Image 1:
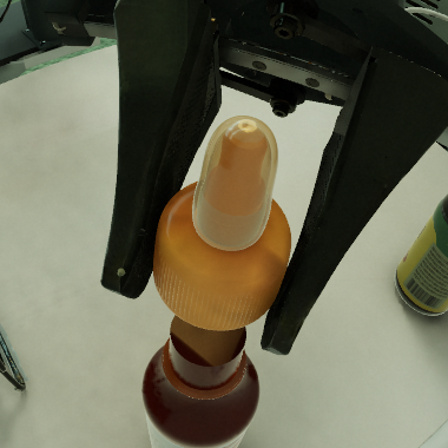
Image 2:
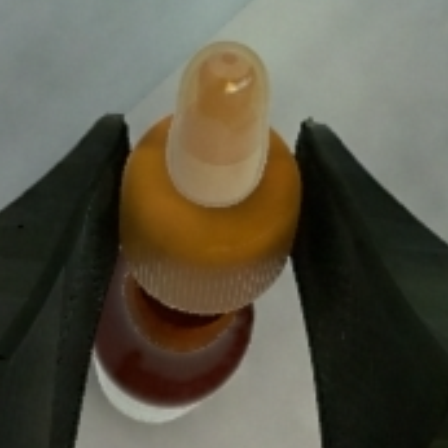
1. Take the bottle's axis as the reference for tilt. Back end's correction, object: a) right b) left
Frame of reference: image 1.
b
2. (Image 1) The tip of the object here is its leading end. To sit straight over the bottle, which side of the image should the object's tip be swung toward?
Right
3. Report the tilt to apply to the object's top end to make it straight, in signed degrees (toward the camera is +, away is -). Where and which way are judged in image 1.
-9°
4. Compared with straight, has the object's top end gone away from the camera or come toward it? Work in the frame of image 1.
Toward
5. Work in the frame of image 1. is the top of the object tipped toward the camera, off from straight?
yes
